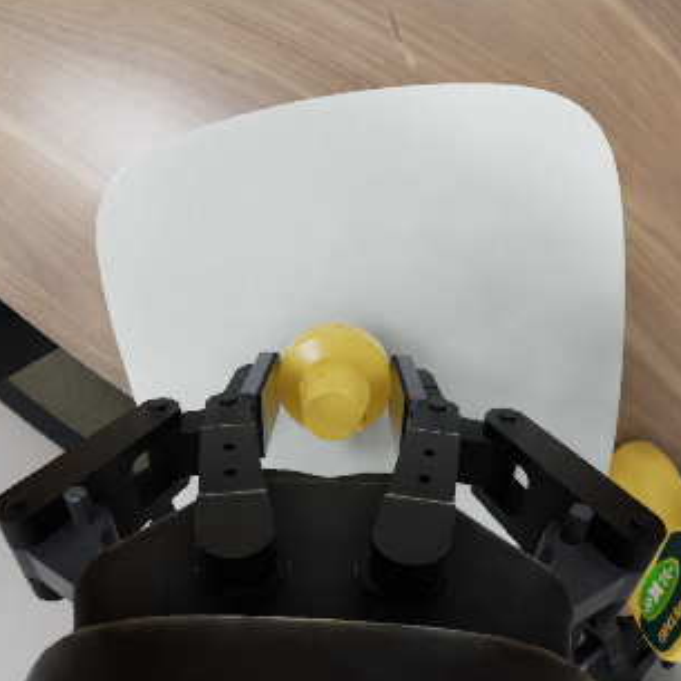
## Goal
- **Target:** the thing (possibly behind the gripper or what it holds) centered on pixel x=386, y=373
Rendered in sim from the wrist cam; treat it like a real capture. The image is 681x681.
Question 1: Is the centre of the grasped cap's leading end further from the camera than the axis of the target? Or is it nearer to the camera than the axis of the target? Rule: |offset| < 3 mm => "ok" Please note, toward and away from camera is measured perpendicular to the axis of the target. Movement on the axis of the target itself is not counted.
nearer

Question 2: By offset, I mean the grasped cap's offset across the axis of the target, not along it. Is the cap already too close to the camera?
Yes

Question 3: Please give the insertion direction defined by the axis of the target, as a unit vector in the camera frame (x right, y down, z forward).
[0.04, -0.28, 0.96]

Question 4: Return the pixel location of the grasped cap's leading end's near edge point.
[330, 322]

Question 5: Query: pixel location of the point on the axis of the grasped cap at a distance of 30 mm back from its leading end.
[332, 413]

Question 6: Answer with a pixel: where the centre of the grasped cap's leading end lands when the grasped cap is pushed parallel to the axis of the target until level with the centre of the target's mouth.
[335, 368]

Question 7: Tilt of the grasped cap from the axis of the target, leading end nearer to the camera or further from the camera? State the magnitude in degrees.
nearer, 2 degrees

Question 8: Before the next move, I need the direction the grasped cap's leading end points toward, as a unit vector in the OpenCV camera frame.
[0.04, -0.30, 0.95]

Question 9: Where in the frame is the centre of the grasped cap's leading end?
[335, 374]

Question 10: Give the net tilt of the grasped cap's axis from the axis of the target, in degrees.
2 degrees
